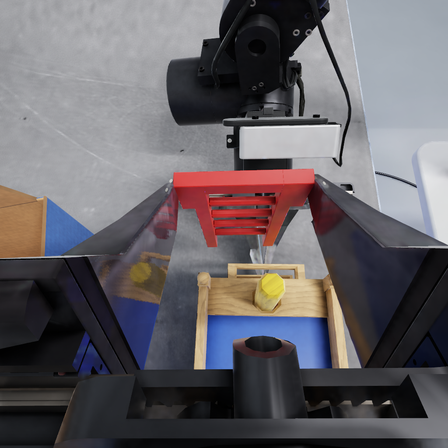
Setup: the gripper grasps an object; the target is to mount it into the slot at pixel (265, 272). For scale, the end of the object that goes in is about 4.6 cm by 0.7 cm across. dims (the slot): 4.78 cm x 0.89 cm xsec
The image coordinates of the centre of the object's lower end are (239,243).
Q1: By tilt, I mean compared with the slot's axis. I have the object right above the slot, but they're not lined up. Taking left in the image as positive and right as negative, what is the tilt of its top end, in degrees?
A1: -2°
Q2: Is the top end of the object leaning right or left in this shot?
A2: Right.
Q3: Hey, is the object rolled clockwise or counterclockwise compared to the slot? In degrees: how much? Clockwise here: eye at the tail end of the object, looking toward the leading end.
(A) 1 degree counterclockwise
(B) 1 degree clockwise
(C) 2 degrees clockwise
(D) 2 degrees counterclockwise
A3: D
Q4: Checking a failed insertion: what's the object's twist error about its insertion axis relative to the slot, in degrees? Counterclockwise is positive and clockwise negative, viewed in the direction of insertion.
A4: 2°
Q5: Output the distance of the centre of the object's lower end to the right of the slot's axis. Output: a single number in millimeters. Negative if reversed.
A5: -22
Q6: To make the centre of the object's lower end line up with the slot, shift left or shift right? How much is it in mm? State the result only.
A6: 22 mm right
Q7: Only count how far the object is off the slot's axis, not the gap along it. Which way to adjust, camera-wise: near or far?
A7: Near.
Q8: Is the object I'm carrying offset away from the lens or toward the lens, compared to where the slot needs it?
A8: It's offset away from the lens.
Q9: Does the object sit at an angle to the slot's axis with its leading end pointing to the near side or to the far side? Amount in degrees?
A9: 3 degrees to the far side
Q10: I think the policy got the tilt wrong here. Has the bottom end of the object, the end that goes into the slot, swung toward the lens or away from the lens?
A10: away
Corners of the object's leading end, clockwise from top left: (209,241), (269,240), (270,246), (209,247)
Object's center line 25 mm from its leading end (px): (240,233)
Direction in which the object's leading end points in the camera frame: [0.03, 0.33, 0.94]
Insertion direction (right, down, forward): [0.06, 0.39, 0.92]
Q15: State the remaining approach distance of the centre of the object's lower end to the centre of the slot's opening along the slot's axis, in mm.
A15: Hard to tell when looking along the axis: about 22 to 48 mm. A look from the side would settle it.
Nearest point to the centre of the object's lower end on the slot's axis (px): (269,260)
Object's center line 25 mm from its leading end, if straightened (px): (239,231)
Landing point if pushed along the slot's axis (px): (240,257)
